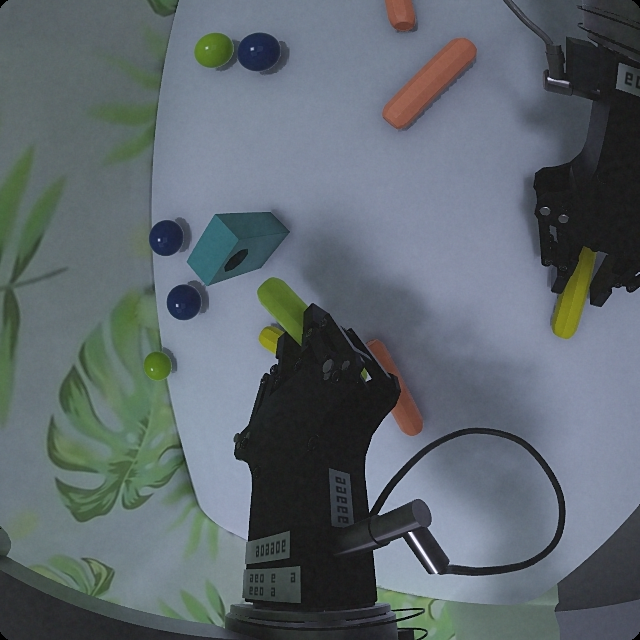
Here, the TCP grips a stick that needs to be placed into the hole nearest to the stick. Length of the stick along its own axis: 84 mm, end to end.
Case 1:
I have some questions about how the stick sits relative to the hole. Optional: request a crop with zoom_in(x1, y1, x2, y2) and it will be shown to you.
zoom_in(170, 210, 320, 360)
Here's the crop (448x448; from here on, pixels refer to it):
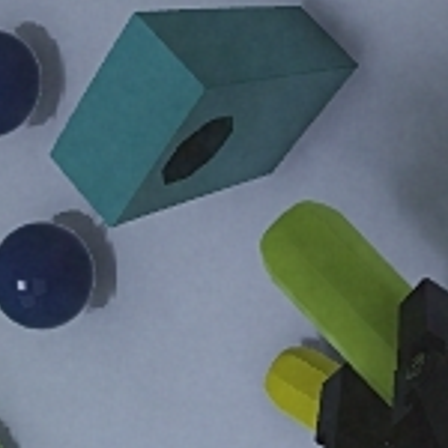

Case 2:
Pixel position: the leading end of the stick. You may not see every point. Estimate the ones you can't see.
[283, 222]

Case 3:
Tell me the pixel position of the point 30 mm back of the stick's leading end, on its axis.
[382, 328]

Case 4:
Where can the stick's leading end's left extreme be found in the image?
[256, 248]

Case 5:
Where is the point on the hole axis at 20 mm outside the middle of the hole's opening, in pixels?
[257, 215]

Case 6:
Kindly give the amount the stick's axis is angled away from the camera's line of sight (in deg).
77°

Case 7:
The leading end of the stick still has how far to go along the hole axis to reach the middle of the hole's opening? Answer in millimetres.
25.7 mm

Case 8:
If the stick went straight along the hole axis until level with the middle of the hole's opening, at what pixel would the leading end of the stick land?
[204, 137]

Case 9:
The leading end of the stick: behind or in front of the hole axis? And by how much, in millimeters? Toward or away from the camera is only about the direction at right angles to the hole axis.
In front, 3.5 mm

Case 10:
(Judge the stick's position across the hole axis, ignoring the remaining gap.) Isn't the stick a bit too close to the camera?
Yes

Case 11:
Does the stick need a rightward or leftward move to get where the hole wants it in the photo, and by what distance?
Leftward, 2.9 mm

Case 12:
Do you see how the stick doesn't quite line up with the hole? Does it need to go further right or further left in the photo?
It needs to go further left.
